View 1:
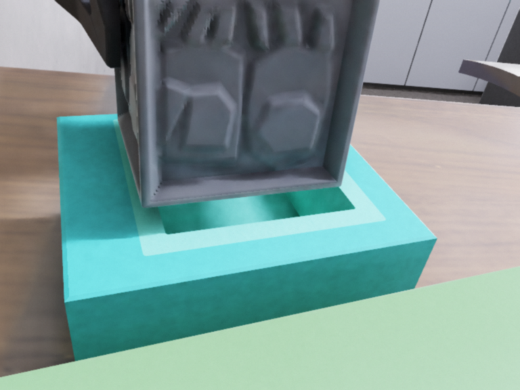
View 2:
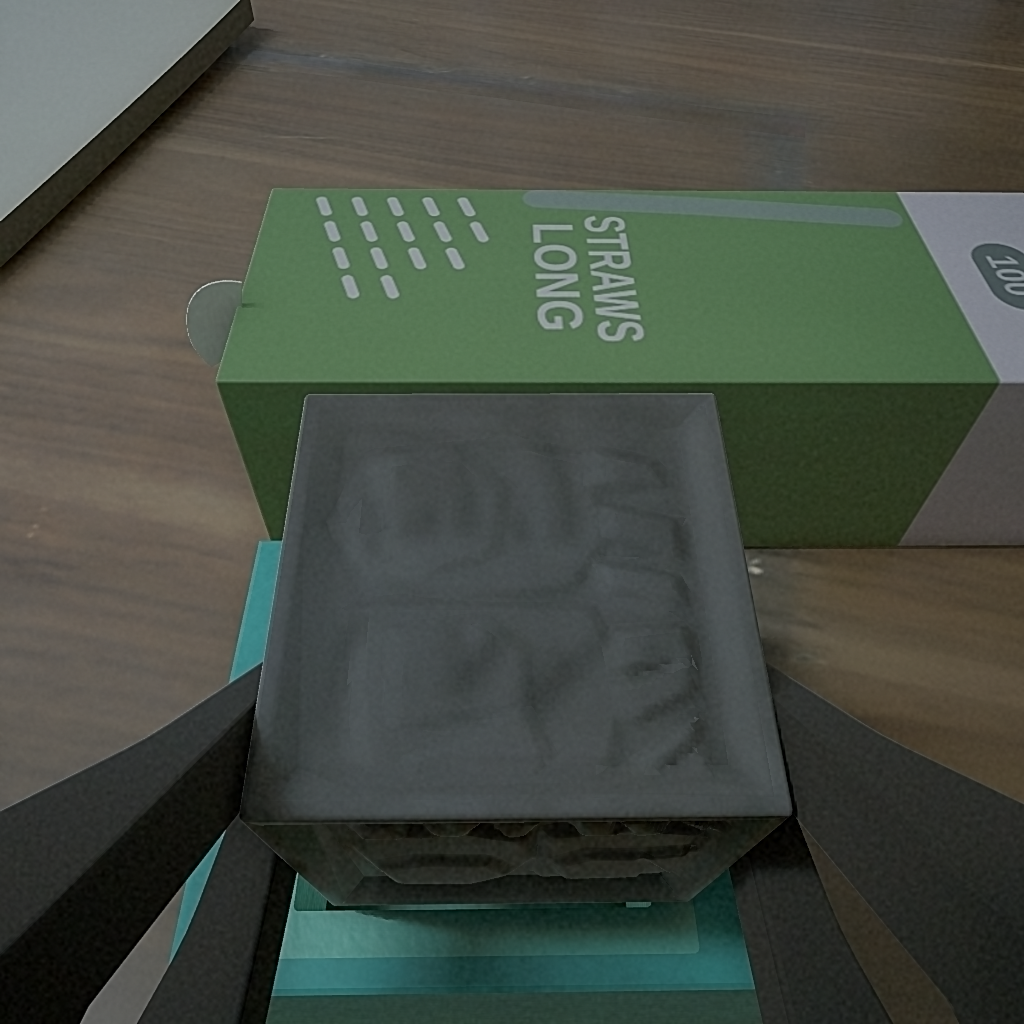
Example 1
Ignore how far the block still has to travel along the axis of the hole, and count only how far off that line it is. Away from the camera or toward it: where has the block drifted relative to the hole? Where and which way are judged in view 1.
Toward it

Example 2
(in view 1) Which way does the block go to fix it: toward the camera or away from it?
Away from the camera, 2 mm.

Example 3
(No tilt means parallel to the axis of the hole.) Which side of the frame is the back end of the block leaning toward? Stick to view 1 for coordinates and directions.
Left

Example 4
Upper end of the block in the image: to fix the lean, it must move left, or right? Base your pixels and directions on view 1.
right

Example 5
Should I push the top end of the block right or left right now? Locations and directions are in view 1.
Right

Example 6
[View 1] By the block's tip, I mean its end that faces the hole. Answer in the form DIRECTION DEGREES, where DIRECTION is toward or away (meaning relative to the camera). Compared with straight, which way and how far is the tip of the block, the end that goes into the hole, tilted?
toward 5

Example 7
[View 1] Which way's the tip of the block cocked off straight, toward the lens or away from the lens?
Toward

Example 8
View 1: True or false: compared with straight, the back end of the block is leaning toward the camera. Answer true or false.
false

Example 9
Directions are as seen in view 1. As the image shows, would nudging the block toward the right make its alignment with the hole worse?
No
